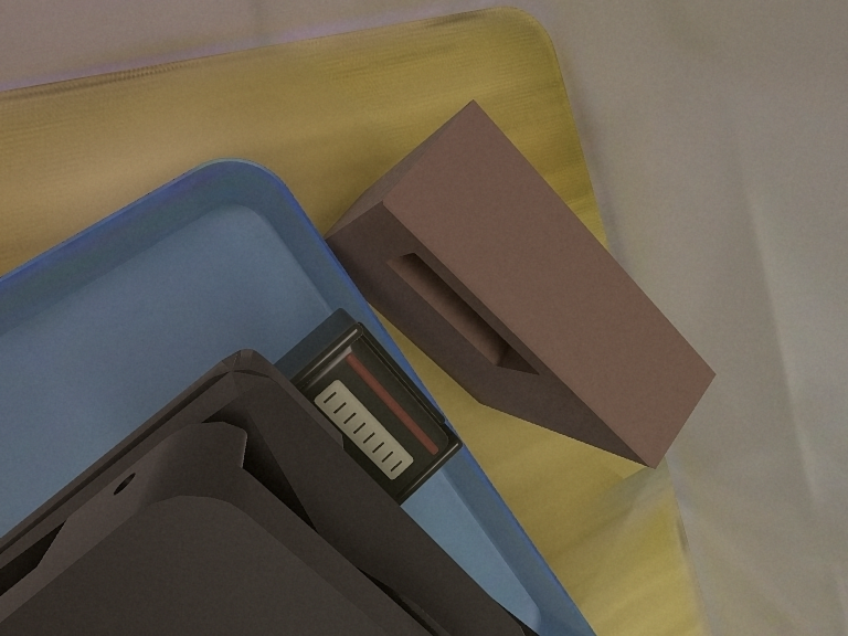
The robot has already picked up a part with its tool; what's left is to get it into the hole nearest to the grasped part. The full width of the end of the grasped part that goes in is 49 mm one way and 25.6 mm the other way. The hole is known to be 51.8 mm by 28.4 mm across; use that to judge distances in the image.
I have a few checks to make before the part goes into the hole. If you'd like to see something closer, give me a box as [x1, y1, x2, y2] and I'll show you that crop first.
[260, 180, 590, 510]
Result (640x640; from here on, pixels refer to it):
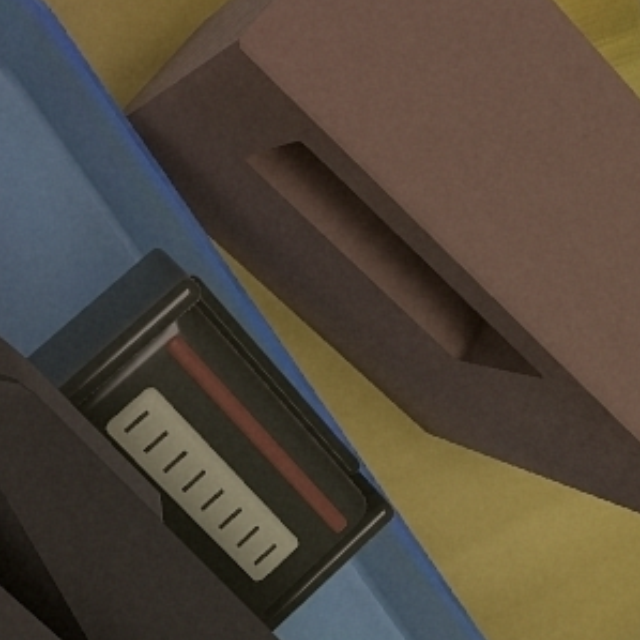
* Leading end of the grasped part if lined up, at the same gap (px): (294, 381)
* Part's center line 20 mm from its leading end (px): (181, 462)
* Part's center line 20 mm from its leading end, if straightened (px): (196, 478)
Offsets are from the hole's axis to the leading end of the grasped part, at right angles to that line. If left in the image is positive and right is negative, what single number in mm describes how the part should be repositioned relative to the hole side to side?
-2.3 mm
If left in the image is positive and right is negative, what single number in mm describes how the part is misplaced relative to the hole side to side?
+2.3 mm
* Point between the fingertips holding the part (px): (69, 547)
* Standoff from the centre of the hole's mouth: 23.4 mm
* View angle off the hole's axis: 75°
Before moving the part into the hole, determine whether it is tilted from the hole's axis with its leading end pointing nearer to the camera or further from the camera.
Nearer
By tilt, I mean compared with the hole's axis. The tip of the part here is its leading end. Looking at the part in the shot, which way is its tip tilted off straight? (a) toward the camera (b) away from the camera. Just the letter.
a
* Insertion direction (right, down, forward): [0.62, -0.76, 0.22]
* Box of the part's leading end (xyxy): [164, 240, 404, 509]
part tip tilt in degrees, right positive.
9
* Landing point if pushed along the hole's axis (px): (376, 255)
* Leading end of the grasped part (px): (281, 372)
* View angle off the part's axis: 89°
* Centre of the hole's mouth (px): (388, 264)
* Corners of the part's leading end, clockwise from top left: (164, 240), (198, 273), (404, 509), (346, 448)
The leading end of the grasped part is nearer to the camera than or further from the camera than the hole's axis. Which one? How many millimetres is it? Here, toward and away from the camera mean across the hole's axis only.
Further, 0.5 mm
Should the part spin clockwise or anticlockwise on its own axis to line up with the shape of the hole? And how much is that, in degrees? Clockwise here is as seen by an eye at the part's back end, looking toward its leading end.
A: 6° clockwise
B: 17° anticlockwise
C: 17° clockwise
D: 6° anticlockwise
D
